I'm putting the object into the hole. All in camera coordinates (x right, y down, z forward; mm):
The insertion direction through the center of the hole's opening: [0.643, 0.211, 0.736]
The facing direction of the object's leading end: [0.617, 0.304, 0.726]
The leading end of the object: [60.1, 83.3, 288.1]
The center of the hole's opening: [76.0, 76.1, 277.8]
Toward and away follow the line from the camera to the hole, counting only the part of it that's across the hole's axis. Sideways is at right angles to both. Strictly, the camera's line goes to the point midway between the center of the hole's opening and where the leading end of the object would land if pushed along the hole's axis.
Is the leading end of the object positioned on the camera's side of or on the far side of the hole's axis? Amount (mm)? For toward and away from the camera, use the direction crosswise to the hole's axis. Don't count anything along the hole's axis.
far side, 20 mm
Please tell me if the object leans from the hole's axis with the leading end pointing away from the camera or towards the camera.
away
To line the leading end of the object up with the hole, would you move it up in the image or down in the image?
up
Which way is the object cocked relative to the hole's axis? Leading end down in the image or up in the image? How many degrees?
down, 5 degrees
